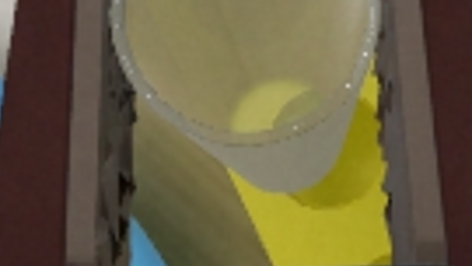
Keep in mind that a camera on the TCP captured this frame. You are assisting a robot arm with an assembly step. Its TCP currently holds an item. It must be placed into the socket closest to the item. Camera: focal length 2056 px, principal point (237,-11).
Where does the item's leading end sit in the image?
(283,136)
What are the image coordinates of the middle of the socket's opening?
(328,148)
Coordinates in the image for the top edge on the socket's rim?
(328,86)
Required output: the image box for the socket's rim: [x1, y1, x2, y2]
[266, 86, 390, 210]
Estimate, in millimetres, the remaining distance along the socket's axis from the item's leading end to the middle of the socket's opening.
Can't tell exactly when looking along the axis: about 8 to 46 mm. A look from the side would settle it.
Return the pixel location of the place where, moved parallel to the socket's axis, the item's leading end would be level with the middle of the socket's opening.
(286,136)
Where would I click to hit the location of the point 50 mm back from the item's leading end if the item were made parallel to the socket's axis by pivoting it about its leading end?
(274,135)
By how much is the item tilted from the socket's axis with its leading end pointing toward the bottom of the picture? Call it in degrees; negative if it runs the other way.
2.4
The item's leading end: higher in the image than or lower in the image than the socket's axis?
higher
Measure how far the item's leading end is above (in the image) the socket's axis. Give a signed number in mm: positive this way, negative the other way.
2.0
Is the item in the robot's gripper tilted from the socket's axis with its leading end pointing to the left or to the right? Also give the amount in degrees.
left, 0.7°
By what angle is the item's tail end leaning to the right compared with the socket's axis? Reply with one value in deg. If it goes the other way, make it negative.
0.7
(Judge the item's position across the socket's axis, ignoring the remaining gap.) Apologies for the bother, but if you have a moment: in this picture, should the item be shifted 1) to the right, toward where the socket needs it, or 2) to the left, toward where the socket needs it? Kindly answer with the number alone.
1
